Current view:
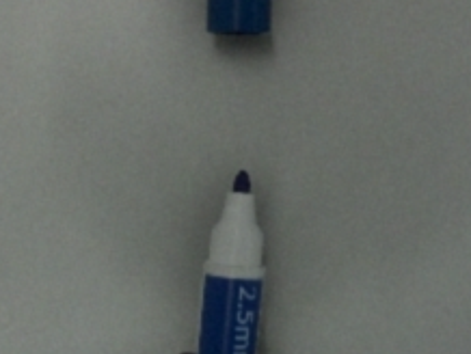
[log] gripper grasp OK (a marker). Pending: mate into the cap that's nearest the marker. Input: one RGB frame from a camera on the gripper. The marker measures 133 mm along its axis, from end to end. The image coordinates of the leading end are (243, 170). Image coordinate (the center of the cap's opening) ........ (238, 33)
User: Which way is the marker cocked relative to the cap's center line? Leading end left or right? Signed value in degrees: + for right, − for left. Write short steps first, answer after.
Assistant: Leading end at (243, 170)
30 mm back along its center line: (232, 287)
If it were straight, that would be at (240, 281)
The difference has a component of 8.0 px left
At about 3.82 px/mm, that's 8.0 / 3.82 = 2.1 mm
Its back end leans asin(2.1 / 30) = 4° that way, so its leading end points right
Answer: 4
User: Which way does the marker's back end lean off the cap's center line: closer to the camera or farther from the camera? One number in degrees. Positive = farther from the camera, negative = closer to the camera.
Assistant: -14
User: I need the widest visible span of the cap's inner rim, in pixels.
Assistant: 56
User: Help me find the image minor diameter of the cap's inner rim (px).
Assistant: 2
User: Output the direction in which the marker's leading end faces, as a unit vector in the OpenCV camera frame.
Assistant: [0.09, -0.99, -0.07]
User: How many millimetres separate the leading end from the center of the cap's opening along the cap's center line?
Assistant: 34.6 mm
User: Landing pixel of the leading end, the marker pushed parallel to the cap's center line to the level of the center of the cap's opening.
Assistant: (246, 33)
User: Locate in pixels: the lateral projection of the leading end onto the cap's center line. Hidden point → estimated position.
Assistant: (236, 169)
